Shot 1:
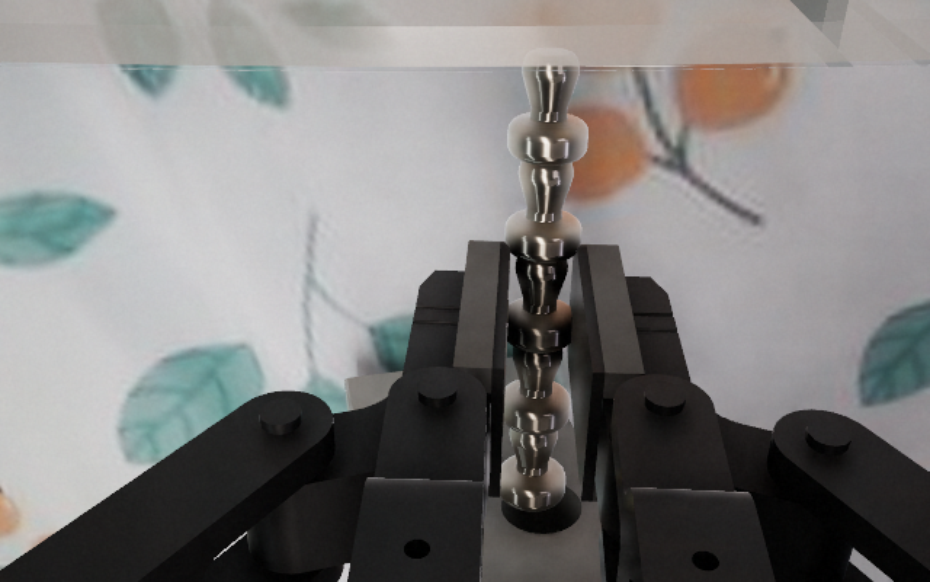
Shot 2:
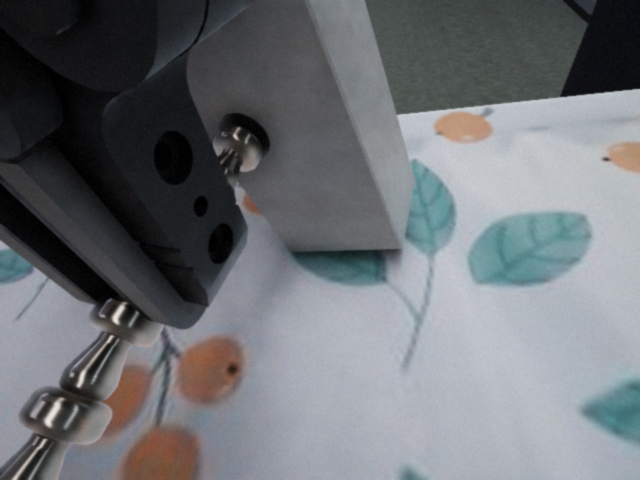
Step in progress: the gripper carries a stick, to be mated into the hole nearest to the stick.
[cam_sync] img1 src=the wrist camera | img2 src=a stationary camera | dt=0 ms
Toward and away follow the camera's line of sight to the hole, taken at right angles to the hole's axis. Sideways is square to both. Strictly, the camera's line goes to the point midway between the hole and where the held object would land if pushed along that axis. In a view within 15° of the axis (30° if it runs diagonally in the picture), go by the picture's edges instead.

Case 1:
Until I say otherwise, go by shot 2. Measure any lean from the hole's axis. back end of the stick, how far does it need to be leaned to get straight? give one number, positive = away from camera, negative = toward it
-3°
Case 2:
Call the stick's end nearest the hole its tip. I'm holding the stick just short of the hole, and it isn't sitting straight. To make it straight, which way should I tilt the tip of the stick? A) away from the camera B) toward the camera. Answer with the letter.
A
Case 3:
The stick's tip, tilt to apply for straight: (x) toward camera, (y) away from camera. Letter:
y
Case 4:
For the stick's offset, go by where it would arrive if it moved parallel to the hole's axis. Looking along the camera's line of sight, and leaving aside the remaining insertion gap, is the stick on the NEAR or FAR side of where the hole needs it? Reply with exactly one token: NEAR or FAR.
NEAR
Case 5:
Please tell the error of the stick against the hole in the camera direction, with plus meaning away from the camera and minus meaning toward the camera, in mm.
-2.5 mm
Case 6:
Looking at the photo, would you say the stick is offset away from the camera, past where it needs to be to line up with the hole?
No
